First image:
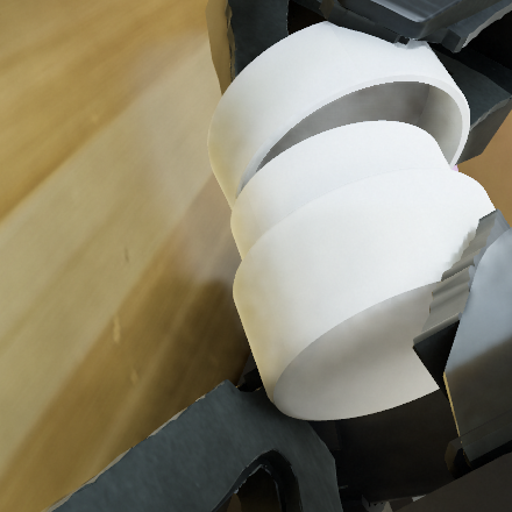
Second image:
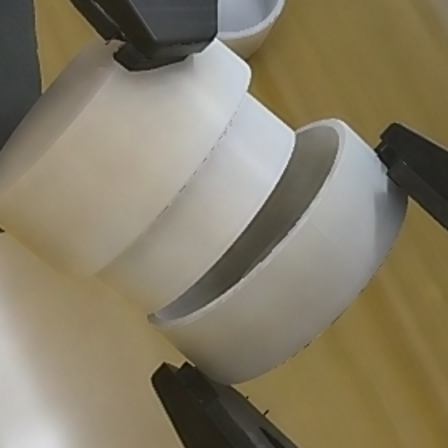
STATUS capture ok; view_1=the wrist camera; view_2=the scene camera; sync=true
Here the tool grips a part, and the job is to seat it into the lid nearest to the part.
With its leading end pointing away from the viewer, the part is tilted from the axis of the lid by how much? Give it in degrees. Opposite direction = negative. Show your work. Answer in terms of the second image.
Leading end at (214,221)
20 mm back along its center line: (89,117)
If it were straight, that would be at (97,111)
The difference has a component of 2.4 px away from the viewer
At about 1.8 px/mm, that's 2.4 / 1.8 = 1.3 mm
Its tail end leans asin(1.3 / 20) = 4° that way, so its leading end points toward the viewer
Answer: -4
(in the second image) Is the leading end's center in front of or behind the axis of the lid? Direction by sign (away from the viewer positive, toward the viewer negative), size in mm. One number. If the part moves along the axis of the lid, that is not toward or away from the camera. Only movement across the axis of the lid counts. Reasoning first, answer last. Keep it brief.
The second image: leading end at (214,221), lid at (244,221)
The first image: leading end at (339,197), lid at (358,172)
Let g be the gap along the axis, d the offset away from the second image's camera, and s the offset downward in the second image
s ≈ 2.4 mm
In the second image it looks 2.6 mm out along the axis: 0.96 g + 0.3 d = 2.6
In the first image it looks -3.8 mm across the axis (right is positive): -0.79 d - 0.62 s = -3.8
Solving: g = 1.8 mm, d = 2.9 mm
Answer: 2.9
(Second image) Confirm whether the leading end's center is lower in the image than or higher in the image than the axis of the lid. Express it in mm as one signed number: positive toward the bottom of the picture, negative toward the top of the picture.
2.4
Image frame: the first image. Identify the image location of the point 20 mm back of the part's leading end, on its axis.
(396,328)
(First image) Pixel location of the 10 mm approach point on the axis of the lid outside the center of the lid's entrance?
(392,230)
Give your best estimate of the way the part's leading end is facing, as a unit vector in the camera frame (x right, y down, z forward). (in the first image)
[-0.37, -0.82, 0.43]
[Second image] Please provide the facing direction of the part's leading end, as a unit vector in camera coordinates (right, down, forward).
[0.77, 0.63, 0.14]
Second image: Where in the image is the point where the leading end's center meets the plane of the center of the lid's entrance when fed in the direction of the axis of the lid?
(225,231)
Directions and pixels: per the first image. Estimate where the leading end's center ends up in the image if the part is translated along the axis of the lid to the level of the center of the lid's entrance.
(333,187)
